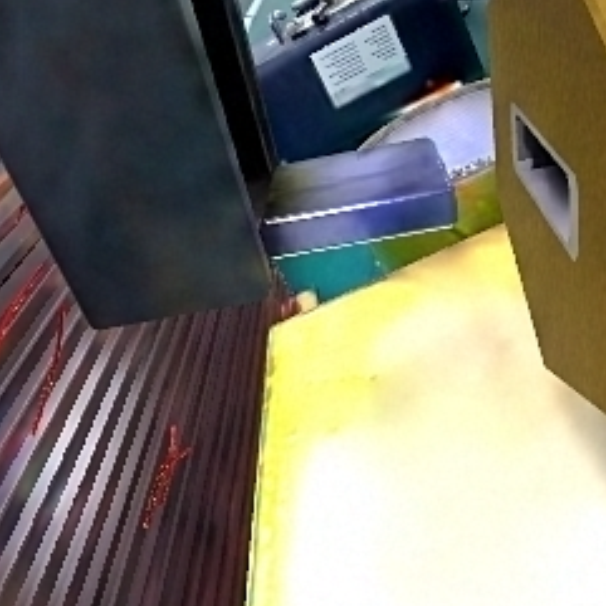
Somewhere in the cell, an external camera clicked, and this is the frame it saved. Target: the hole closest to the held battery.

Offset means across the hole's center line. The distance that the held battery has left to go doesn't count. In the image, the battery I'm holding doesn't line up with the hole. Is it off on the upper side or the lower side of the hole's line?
upper
